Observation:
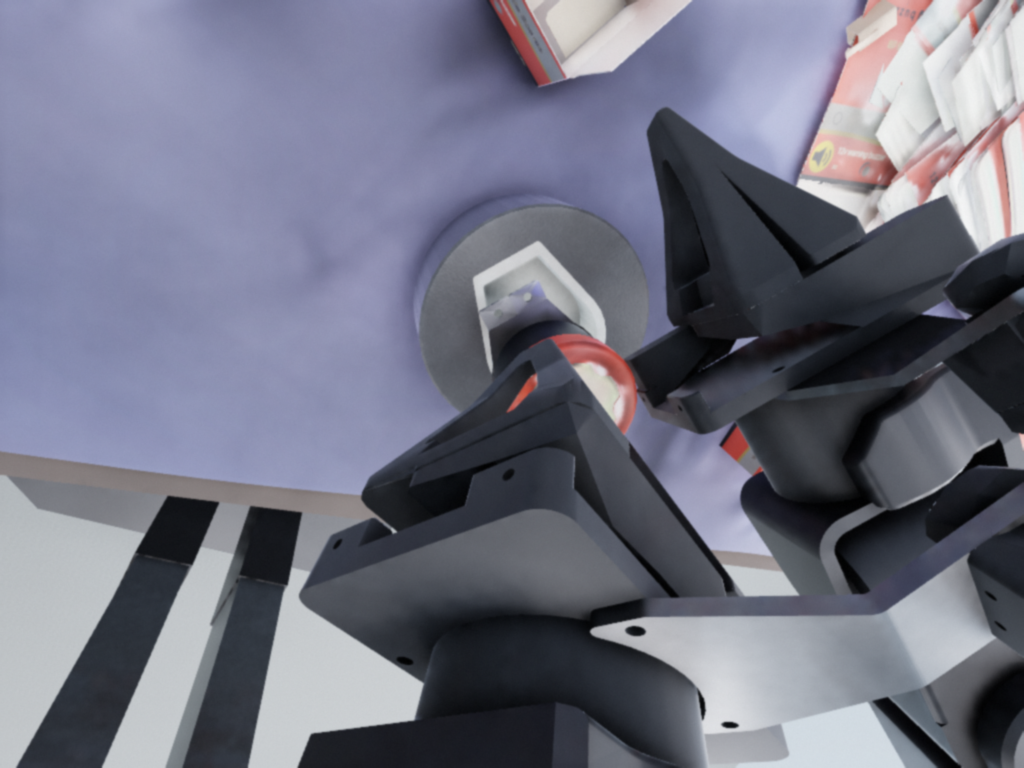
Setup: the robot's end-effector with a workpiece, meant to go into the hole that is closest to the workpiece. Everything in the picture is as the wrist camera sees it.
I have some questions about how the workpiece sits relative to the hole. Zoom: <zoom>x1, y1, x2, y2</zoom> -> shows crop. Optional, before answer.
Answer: <zoom>330, 230, 620, 520</zoom>
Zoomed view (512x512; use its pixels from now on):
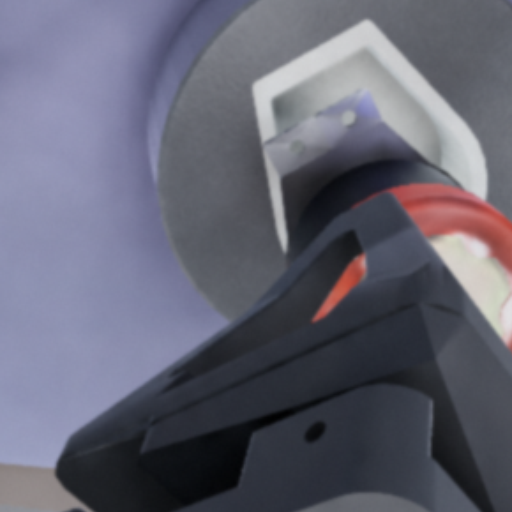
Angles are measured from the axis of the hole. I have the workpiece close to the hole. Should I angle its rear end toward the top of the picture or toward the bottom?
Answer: Bottom
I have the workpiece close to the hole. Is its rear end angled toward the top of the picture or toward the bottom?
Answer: Top
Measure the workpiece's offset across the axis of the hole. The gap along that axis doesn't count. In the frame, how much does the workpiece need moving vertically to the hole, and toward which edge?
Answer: 1 mm, toward the top edge
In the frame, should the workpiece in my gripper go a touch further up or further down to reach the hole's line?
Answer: up
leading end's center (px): (371, 228)
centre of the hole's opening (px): (371, 177)
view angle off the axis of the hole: 28°
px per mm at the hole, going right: 3.4
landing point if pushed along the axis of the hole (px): (340, 184)
